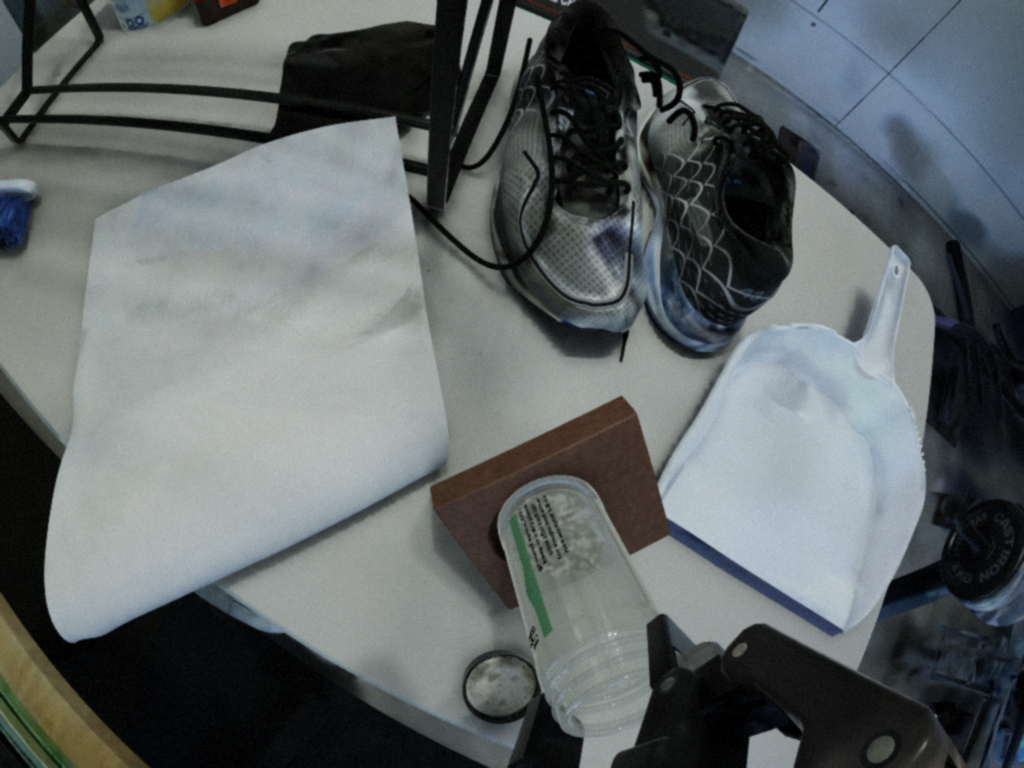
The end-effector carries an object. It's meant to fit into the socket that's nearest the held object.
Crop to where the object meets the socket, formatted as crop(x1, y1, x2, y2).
crop(280, 308, 740, 768)
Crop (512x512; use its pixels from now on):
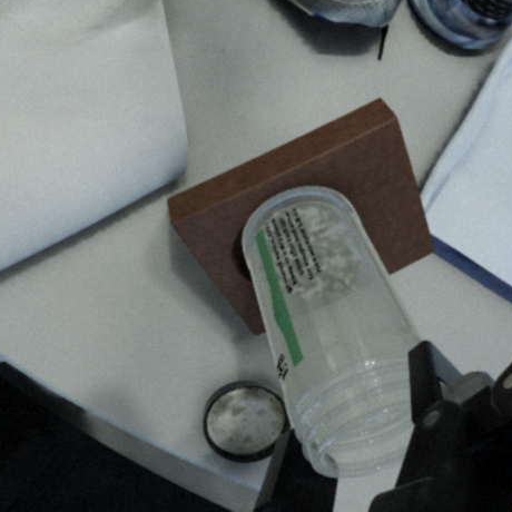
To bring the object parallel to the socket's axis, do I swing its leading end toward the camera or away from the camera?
Toward
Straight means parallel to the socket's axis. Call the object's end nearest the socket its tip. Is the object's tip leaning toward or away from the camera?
It's leaning away from the camera.
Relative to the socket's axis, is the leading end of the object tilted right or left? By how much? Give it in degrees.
Right, 0.8 degrees
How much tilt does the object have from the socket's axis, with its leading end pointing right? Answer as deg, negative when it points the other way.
0.8
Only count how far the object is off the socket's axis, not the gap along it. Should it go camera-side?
No.
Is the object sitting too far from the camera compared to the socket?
No
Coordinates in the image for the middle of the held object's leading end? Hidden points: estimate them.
(299,231)
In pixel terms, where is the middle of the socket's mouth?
(289,245)
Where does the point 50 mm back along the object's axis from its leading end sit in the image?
(335,322)
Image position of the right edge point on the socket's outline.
(344,223)
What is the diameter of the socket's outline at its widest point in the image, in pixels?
118 px
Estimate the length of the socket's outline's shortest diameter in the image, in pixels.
81 px
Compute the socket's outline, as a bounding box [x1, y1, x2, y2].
[231, 199, 345, 286]
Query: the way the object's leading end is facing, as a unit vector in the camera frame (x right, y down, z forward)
[-0.19, -0.42, 0.89]
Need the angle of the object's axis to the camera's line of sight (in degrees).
43.1 degrees
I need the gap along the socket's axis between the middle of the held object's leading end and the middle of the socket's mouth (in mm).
2.0 mm
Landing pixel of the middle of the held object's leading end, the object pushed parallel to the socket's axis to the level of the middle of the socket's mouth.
(298,228)
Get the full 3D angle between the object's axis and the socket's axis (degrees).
2.2 degrees
